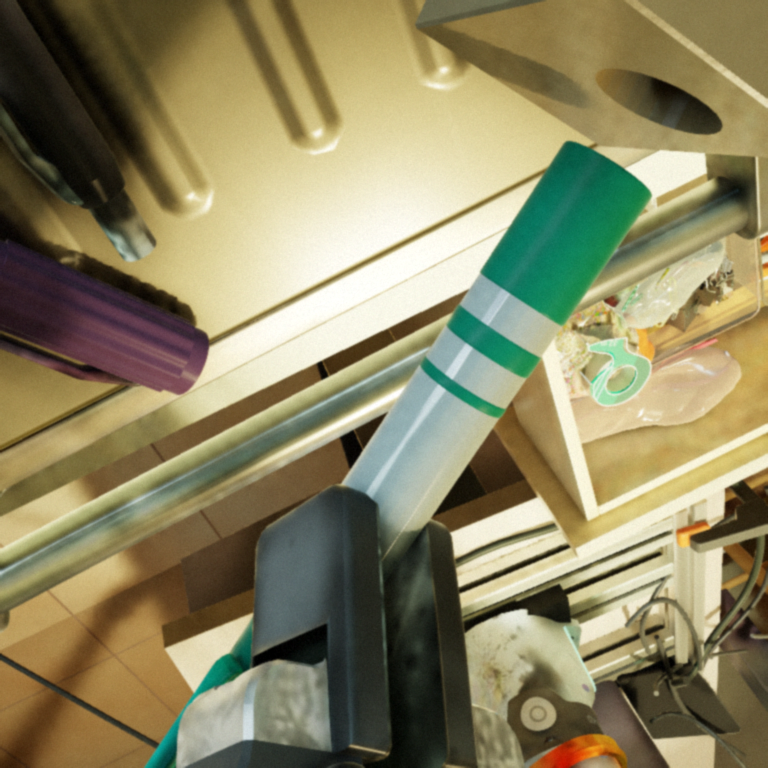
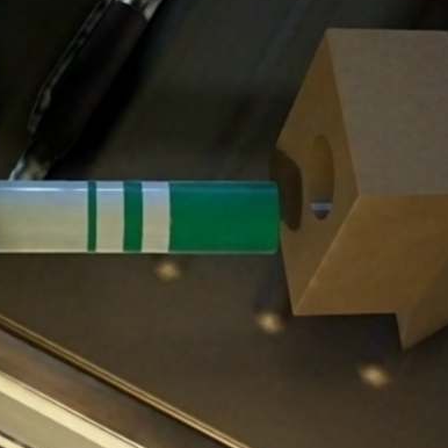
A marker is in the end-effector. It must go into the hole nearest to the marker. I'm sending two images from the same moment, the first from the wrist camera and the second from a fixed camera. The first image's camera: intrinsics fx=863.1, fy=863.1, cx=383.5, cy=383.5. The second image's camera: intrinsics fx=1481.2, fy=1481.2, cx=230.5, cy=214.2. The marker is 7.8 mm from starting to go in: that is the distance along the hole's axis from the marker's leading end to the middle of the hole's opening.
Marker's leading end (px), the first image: (609, 168)
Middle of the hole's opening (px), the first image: (657, 102)
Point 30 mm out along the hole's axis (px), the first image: (549, 315)
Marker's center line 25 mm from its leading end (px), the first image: (508, 317)
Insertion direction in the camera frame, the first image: [0.43, -0.89, -0.12]
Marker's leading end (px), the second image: (275, 217)
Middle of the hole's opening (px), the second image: (320, 177)
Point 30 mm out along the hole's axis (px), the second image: (173, 177)
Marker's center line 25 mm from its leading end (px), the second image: (151, 217)
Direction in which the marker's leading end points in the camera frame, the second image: [0.99, 0.01, 0.11]
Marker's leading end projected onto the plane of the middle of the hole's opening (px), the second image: (311, 217)
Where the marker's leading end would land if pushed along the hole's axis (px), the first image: (635, 116)

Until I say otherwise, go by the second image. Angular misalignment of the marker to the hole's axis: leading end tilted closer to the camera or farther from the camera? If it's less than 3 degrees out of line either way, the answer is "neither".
Closer

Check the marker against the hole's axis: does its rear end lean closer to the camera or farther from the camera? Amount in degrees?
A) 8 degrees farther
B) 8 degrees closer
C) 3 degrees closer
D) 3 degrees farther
A

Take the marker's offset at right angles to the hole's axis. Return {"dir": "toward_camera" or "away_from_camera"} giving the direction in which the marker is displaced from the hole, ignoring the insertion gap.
{"dir": "away_from_camera"}

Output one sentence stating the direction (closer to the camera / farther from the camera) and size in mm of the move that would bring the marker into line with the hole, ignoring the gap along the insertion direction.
Move it 6.1 mm closer to the camera.

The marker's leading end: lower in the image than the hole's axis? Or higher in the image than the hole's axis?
Lower

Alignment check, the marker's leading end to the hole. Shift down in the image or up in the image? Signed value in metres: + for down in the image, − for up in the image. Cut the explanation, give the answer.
-0.0080
